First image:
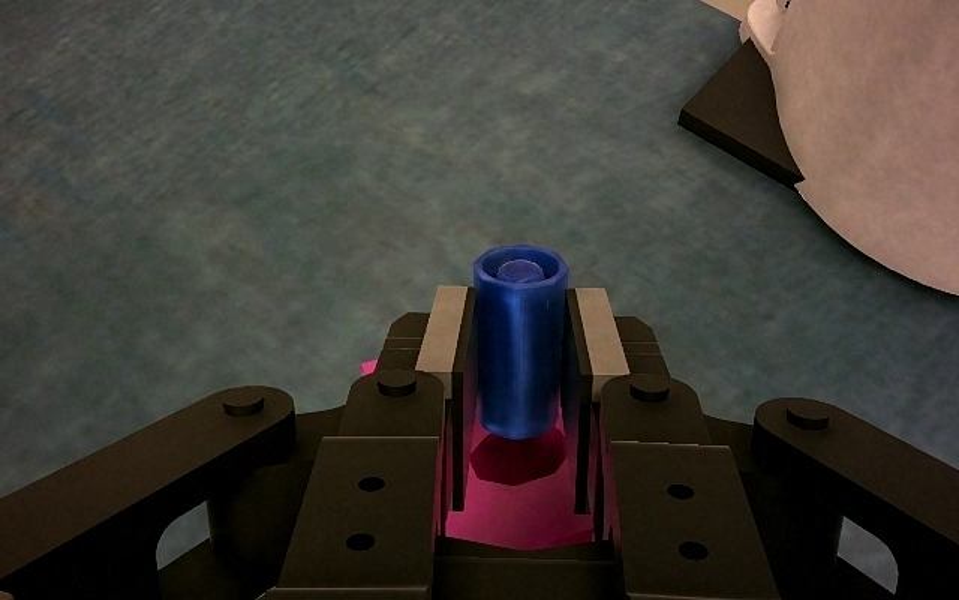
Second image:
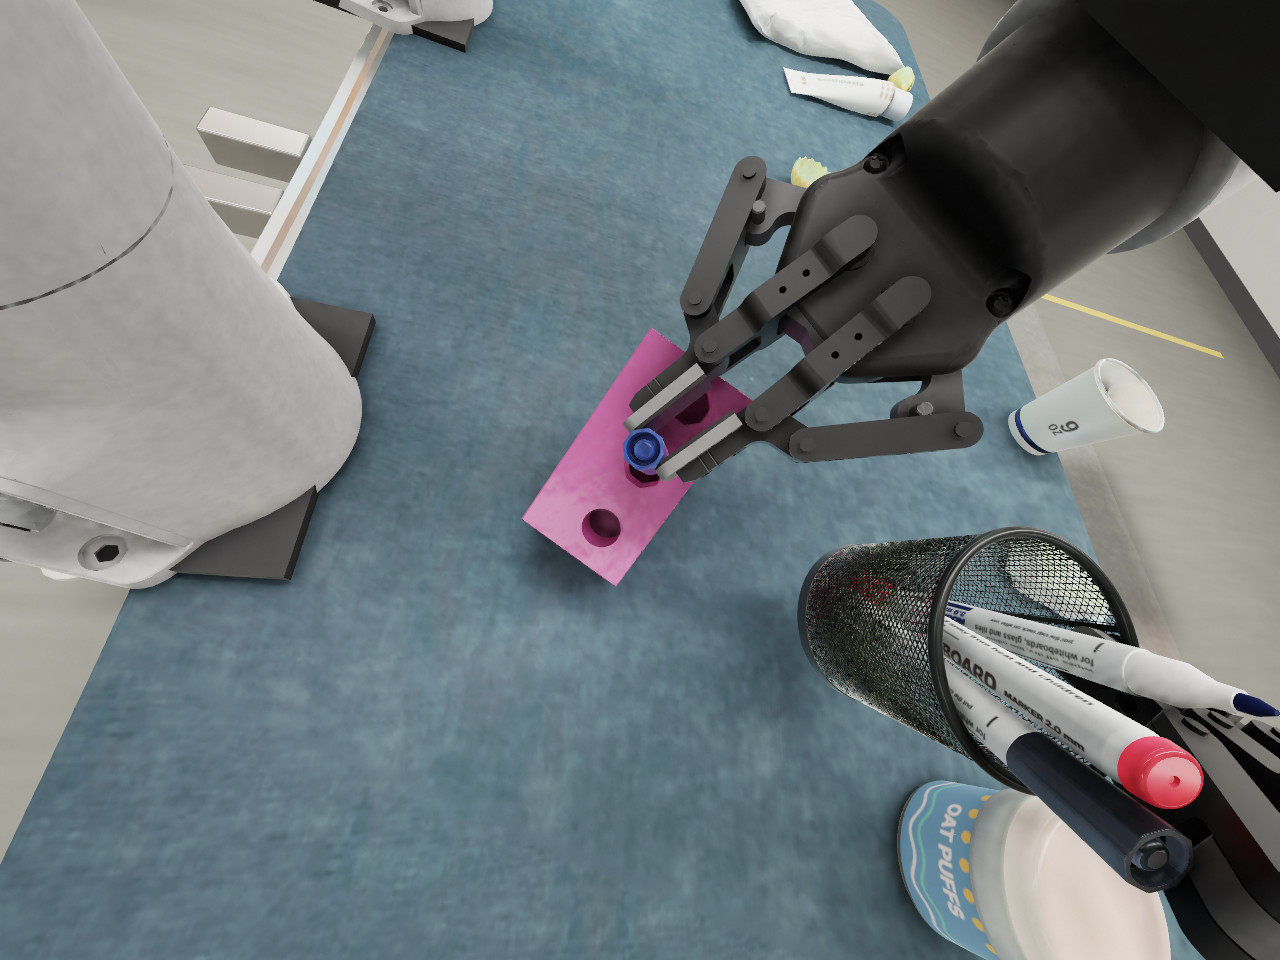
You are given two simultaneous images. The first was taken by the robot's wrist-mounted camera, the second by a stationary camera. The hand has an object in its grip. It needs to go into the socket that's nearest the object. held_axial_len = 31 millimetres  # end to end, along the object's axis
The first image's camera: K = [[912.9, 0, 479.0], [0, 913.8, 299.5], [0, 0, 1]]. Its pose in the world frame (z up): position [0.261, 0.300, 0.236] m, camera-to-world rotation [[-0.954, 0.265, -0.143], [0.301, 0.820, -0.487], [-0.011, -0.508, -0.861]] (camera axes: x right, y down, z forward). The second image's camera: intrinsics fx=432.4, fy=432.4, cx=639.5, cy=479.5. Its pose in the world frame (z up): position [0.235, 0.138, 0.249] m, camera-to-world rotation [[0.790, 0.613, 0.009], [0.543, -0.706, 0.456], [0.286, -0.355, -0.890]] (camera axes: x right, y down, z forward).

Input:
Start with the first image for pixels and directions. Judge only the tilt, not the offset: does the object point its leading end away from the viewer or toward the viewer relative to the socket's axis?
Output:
away
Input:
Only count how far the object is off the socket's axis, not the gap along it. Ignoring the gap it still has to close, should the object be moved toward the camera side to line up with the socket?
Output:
No
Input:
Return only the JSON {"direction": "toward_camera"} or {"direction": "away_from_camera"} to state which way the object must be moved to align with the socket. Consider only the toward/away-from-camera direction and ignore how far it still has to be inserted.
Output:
{"direction": "away_from_camera"}
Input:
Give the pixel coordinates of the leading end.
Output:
[517, 414]
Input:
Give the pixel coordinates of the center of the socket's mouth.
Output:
[519, 453]
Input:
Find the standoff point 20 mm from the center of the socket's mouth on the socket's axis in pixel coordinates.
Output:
[502, 366]
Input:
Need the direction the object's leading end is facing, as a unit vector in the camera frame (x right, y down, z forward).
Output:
[0.00, 0.87, 0.48]
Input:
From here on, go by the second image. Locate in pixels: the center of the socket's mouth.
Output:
[644, 467]
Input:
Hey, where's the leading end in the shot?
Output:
[652, 458]
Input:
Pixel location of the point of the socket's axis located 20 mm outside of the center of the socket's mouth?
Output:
[641, 471]
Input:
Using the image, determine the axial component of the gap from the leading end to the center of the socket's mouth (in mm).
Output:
13.2
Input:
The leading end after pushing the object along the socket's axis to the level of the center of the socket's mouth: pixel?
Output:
[653, 456]
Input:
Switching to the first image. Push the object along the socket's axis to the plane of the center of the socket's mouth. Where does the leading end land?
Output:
[528, 472]
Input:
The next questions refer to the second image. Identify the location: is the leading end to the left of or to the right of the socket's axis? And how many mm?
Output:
4.5 mm right
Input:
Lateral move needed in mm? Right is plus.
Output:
-4.5 mm
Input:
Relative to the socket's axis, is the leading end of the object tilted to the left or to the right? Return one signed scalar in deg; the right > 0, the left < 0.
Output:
3
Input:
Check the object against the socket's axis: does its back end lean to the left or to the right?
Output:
left
